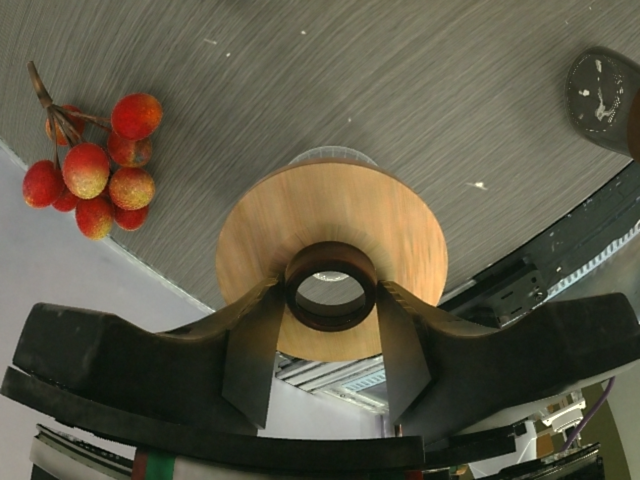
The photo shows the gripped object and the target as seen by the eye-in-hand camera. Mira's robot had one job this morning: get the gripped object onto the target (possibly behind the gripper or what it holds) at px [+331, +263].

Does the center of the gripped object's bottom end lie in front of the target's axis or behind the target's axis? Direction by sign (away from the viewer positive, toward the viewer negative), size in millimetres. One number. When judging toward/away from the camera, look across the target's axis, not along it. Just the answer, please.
-19
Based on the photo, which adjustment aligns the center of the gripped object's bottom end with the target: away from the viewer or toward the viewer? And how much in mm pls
19 mm away
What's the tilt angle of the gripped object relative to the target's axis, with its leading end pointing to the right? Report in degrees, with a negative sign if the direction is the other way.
0
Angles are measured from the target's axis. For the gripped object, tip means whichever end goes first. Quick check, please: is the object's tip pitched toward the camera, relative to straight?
No
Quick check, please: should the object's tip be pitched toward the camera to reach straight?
Yes
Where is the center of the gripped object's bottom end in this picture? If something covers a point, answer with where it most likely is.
(331, 270)
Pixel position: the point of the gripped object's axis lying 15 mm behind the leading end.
(330, 285)
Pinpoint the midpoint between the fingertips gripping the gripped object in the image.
(330, 274)
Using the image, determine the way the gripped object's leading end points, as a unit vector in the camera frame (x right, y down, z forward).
[0.05, -0.44, 0.90]
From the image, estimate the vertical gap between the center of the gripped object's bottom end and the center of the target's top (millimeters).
25
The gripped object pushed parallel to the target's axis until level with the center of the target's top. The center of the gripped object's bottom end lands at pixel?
(332, 240)
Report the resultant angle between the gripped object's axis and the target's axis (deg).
12
